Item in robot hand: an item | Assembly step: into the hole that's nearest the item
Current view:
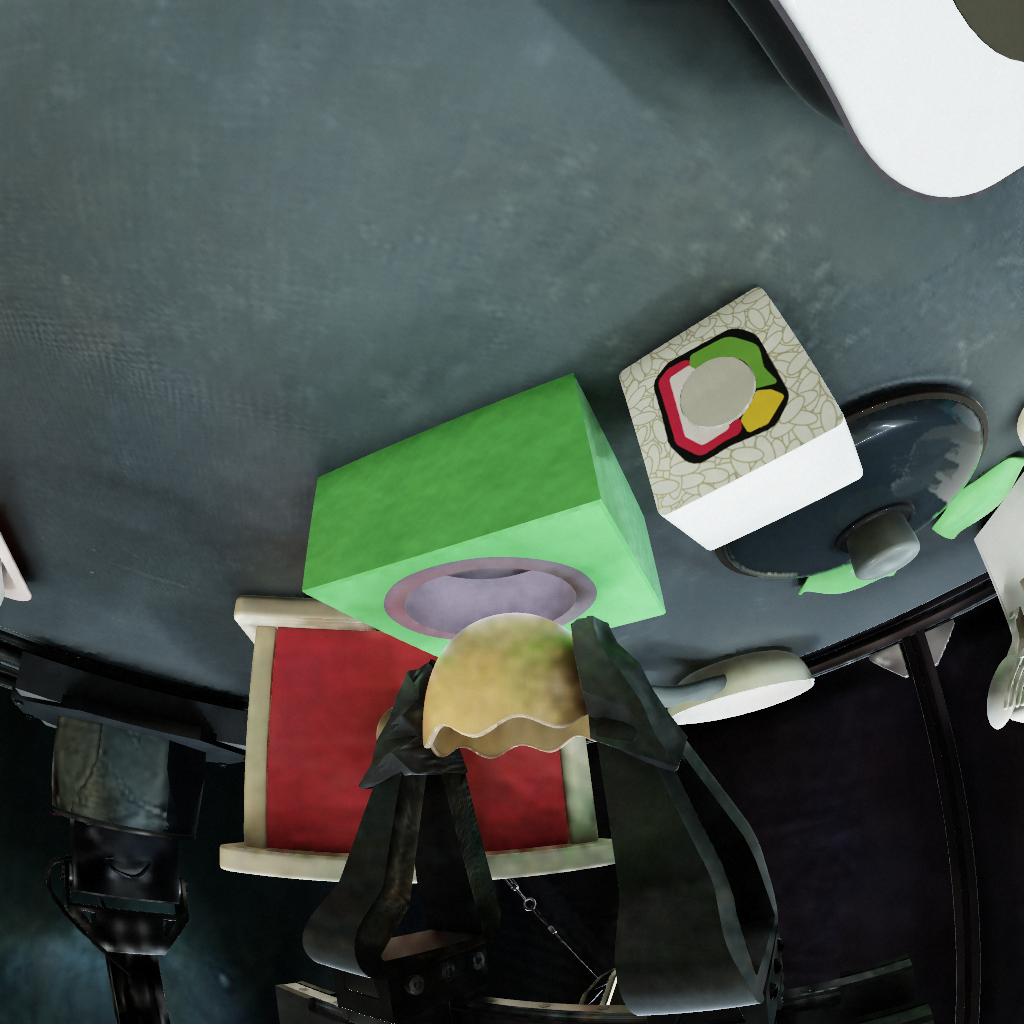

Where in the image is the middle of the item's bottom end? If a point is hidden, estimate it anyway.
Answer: (508,619)
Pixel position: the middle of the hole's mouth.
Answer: (490,606)
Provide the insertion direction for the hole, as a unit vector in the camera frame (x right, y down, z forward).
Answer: [-0.08, -0.84, 0.54]
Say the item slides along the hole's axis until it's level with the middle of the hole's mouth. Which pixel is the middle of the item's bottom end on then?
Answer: (506,602)
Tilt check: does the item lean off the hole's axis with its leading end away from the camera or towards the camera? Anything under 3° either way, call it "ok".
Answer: ok
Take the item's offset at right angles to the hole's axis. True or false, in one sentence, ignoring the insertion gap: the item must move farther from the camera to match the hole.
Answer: True, it must move farther from the camera.
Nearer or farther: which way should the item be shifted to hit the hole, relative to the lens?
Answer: Farther
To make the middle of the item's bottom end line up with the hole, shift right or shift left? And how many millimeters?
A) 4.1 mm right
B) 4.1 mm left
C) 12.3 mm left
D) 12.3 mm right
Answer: B
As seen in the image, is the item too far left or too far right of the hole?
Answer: Too far right
